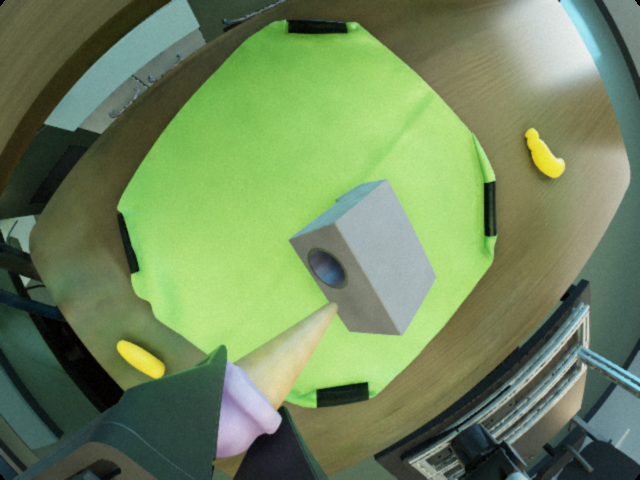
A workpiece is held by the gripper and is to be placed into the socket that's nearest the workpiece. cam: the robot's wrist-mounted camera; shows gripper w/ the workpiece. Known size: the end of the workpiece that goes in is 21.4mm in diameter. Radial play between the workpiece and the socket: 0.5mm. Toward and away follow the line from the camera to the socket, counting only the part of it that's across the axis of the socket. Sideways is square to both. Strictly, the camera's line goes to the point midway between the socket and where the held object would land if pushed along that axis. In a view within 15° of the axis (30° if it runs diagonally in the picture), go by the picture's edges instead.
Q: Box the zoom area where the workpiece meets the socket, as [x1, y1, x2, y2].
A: [170, 200, 390, 420]
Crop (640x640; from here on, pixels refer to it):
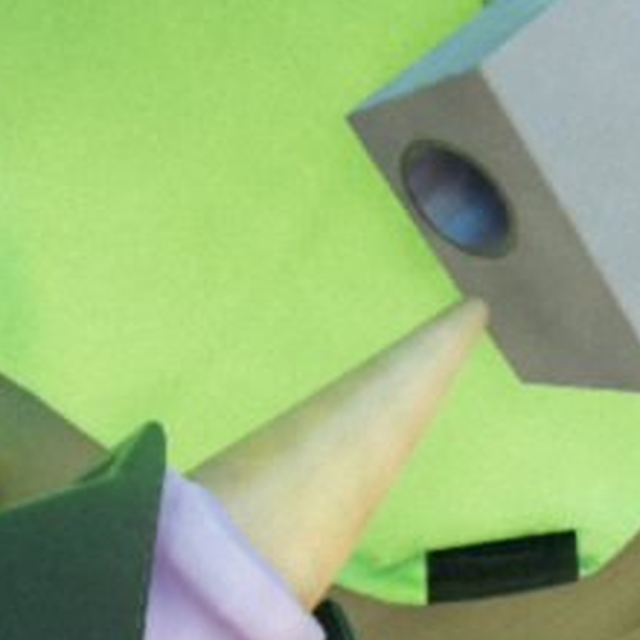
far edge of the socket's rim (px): [435, 226]
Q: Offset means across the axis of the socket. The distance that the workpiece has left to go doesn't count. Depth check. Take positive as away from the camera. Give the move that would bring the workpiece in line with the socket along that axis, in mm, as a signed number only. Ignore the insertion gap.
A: -3.0
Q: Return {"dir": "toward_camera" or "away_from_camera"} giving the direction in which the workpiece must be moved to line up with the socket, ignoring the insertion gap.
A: {"dir": "toward_camera"}
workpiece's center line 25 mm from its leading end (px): [382, 405]
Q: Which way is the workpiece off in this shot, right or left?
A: It's off to the right.
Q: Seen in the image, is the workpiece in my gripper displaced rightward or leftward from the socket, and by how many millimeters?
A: Rightward, 15.1 mm
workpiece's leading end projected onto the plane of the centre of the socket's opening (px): [512, 267]
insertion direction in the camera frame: [0.62, -0.52, 0.59]
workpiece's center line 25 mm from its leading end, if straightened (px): [386, 403]
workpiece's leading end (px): [481, 301]
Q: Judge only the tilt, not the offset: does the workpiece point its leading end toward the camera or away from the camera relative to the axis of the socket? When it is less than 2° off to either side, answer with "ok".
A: toward
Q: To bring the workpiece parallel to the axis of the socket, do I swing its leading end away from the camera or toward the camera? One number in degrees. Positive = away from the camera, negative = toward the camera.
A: +6
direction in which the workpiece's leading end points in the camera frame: [0.65, -0.57, 0.51]
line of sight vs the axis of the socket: 57°
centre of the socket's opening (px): [456, 200]
